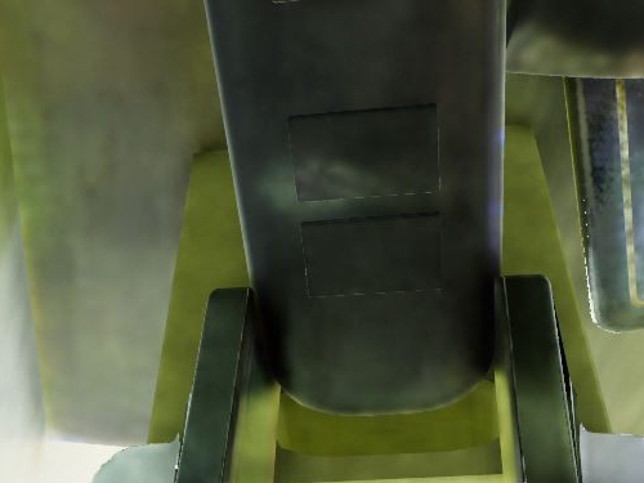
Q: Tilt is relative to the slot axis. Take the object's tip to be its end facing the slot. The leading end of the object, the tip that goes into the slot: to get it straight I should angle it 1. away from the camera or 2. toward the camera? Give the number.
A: 1

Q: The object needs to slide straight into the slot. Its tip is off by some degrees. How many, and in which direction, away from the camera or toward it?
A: 11.6 degrees, toward the camera.

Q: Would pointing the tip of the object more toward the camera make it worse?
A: Yes
